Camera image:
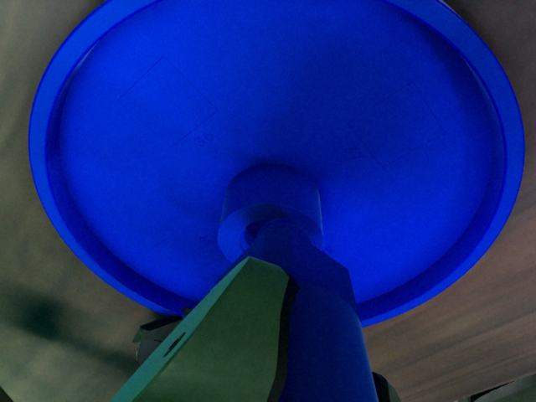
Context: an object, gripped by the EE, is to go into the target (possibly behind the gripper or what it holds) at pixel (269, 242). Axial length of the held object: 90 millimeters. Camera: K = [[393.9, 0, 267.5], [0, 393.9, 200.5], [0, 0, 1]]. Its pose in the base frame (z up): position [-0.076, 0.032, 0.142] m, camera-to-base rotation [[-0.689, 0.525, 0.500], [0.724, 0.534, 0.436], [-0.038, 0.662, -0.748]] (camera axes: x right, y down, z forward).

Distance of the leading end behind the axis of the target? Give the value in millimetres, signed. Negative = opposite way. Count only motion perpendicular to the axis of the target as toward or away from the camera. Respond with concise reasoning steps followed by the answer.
Leading end at (283, 235), target at (269, 242)
Gap along the axis ≈ 5.2 mm
Pushed straight in, it lands at (283, 225)
Its miss has a component of 17.7 px toward the viewer
Scale that way ≈ 1.71 px/mm
Offset = 17.7 / 1.71 = 10.4 mm
=> -10.4
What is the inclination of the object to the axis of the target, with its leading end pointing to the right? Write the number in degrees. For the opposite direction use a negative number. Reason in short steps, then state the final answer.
Leading end at (283, 235)
50 mm back along its center line: (284, 340)
If it were straight, that would be at (281, 360)
The difference has a component of 1.9 px to the right
At about 3.54 px/mm, that's 1.9 / 3.54 = 0.5 mm
Its rear end leans asin(0.5 / 50) = 1° that way, so its leading end points to the left
=> -1
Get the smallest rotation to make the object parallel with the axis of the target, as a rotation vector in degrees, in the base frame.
[-7, 8, 0]
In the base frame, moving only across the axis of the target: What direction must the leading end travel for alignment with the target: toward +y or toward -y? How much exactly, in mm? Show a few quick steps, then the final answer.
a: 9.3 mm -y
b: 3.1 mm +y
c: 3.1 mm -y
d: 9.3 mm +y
Move to the right ≈ -5.4 mm, along [-0.68, 0.73, 0.00]
Move away from the viewer ≈ 10.3 mm, along [0.73, 0.68, 0.00]
y: -5.4 × 0.73 + 10.3 × 0.68 = 3.1 mm
=> b
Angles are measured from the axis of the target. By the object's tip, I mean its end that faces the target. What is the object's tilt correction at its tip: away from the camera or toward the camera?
The tip needs 11° toward the camera.
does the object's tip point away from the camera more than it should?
yes
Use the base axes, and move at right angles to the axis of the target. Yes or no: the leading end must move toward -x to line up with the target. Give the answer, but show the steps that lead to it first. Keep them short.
Move to the right ≈ -5.4 mm, along [-0.68, 0.73, 0.00]
Move away from the viewer ≈ 10.3 mm, along [0.73, 0.68, 0.00]
x: -5.4 × -0.68 + 10.3 × 0.73 = 11.2 mm
=> No
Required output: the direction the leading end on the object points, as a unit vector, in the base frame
[0.15, 0.12, -0.98]
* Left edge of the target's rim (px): (238, 241)
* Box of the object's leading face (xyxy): [260, 215, 306, 253]
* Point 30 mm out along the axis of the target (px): (266, 305)
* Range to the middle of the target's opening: 16.3 cm
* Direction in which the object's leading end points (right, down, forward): [0.03, -0.51, 0.86]
